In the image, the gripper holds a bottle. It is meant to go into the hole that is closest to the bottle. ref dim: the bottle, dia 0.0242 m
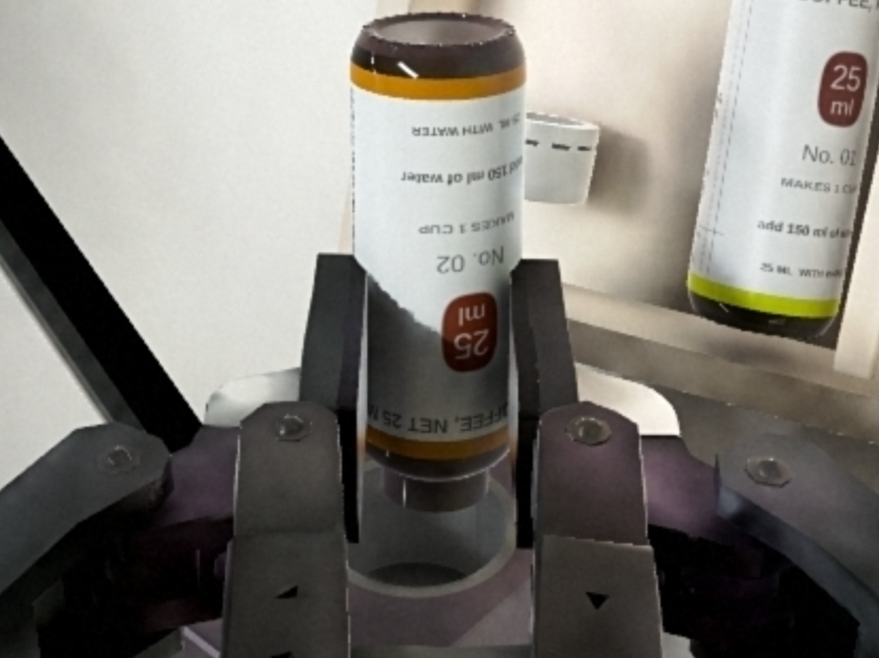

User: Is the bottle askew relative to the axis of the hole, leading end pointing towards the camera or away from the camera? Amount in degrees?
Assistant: towards, 9°
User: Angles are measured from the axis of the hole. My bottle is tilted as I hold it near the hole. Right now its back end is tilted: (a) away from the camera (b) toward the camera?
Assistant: a
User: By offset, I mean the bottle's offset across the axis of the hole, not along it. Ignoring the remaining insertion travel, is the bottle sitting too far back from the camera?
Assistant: No.
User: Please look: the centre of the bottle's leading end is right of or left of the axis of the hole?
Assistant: right
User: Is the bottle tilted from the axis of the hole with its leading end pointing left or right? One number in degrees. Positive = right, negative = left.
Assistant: -1
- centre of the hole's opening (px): [414, 521]
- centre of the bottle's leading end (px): [434, 483]
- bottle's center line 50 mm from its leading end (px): [437, 167]
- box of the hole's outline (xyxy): [323, 461, 507, 587]
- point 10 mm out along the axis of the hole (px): [414, 469]
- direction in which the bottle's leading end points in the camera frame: [0.01, 0.95, 0.30]
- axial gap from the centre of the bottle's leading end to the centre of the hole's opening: 9.8 mm
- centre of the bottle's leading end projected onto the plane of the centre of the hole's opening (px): [434, 534]
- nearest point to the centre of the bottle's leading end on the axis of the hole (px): [414, 471]
